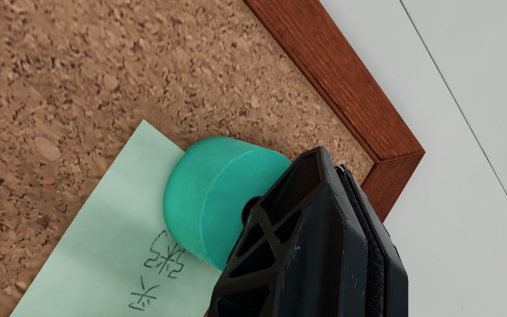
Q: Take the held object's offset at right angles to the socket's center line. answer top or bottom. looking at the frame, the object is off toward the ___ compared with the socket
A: top
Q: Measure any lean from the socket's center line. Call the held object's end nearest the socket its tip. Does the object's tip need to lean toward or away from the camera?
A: It needs to lean toward the camera.
